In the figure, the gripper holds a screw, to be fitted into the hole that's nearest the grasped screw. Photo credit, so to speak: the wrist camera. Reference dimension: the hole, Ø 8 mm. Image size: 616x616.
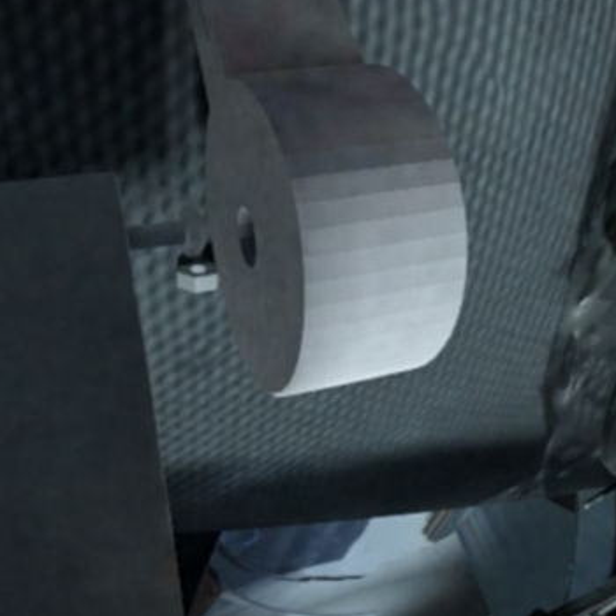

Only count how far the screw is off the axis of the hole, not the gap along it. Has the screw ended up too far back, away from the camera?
Yes

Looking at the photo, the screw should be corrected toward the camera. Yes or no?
Yes

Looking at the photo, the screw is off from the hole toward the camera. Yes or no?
No

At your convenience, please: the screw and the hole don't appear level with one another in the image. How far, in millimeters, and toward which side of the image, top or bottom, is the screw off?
Toward the top, 1.8 mm

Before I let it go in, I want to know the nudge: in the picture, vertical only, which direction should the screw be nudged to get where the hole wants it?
Down

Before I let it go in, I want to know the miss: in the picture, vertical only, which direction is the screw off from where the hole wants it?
Up
